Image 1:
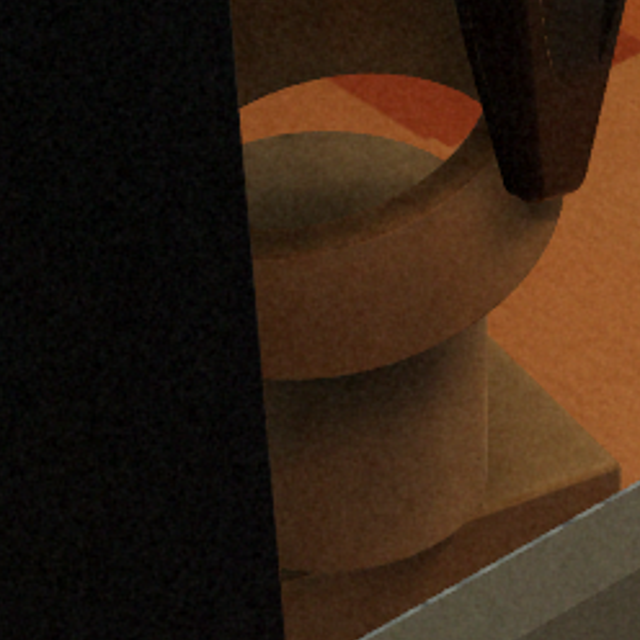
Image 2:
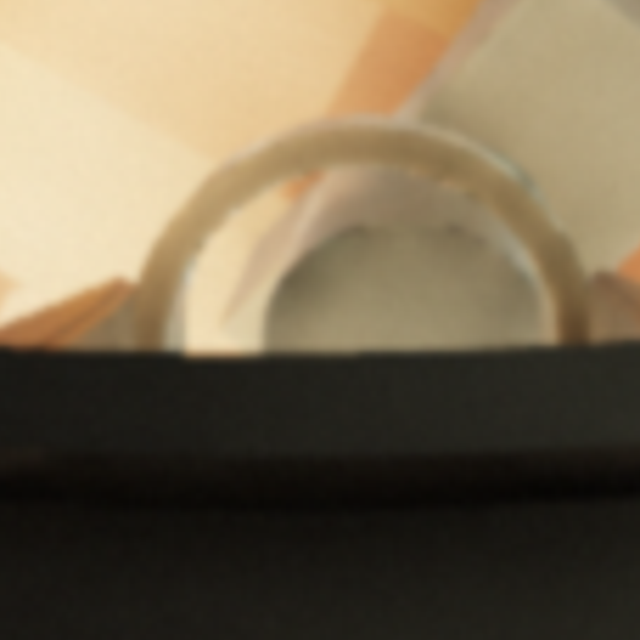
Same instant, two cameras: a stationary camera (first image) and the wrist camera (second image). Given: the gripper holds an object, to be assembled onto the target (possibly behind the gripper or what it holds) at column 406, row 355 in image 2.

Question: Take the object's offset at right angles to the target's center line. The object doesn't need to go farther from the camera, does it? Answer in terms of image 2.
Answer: Yes, it does.

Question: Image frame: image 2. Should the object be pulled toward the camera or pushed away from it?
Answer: pushed

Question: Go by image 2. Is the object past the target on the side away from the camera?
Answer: No

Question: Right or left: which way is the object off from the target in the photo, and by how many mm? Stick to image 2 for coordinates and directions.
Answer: Left, 4.7 mm

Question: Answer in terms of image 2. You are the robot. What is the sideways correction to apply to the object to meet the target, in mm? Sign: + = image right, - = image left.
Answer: +4.7 mm

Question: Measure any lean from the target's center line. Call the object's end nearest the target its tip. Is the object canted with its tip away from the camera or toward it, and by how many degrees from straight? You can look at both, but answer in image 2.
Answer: Tip away from the camera, 15°

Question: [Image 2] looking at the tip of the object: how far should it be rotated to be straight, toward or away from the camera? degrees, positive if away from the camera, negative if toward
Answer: -15°

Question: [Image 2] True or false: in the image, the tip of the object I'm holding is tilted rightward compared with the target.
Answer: False

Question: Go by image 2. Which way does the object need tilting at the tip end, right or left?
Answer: Right
